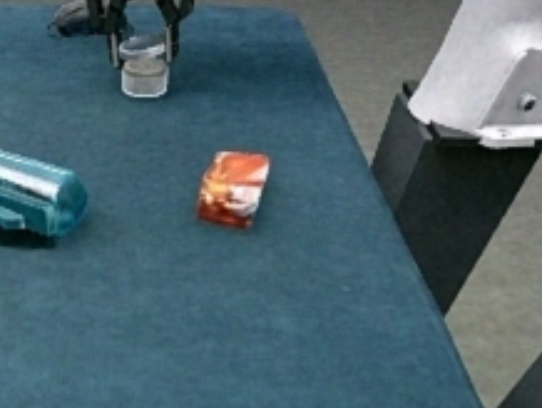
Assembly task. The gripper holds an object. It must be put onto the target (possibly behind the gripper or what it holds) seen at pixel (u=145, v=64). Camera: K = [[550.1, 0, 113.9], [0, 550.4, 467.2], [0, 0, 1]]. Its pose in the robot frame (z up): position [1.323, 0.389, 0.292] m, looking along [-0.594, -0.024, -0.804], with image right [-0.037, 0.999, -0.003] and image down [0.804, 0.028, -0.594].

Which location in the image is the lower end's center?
(143, 50)
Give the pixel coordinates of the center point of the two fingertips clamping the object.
(144, 64)
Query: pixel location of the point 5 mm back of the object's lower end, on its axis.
(143, 45)
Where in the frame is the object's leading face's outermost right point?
(168, 45)
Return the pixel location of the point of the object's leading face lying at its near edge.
(143, 59)
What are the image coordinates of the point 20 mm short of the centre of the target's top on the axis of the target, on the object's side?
(146, 45)
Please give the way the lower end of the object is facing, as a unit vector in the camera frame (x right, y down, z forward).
[0.17, 0.59, 0.79]
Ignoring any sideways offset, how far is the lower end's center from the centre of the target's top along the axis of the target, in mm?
Can't tell exactly from this far: about 0 to 90 mm. A closer look would settle it.
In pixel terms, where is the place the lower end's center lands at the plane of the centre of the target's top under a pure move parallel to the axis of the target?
(143, 67)
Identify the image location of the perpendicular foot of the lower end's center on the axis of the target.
(146, 47)
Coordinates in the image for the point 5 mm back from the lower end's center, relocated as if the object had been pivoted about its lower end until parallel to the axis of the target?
(143, 45)
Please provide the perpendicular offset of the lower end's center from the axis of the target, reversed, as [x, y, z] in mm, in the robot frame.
[-12.3, 3.1, 0.0]
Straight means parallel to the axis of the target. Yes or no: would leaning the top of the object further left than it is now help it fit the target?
no
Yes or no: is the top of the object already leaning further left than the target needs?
yes
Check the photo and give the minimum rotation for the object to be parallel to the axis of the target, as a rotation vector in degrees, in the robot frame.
[-10, 0, 0]
